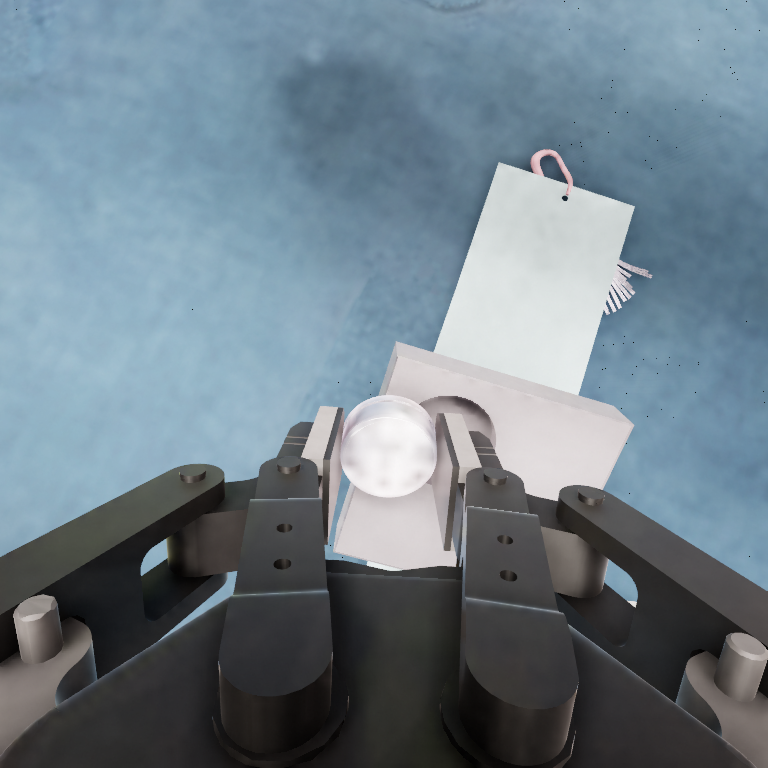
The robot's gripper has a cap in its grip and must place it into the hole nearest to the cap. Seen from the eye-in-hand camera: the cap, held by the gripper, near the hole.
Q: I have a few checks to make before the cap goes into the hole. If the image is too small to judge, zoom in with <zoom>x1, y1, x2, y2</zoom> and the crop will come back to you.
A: <zoom>130, 210, 540, 620</zoom>
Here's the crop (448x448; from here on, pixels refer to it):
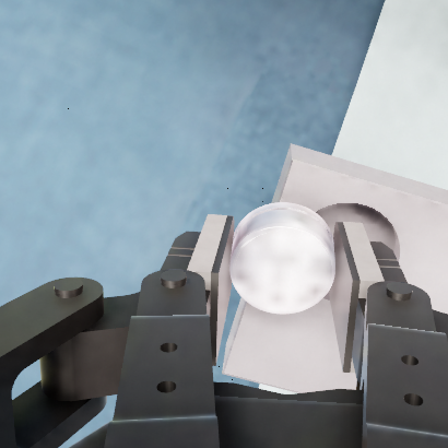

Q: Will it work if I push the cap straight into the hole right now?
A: No. Swing the cap's tail end 5° towards the camera, pivoting on its leading end. Move the cap 1.68 cm right and 0.61 cm away from the camera. Then slide it straight in.
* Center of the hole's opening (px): (345, 253)
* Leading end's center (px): (282, 248)
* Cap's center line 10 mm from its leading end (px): (282, 267)
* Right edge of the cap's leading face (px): (334, 242)
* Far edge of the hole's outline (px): (351, 301)
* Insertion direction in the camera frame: [0.00, -0.32, 0.95]
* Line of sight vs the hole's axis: 26°
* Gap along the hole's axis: 0.42 cm
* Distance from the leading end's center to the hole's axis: 1.79 cm
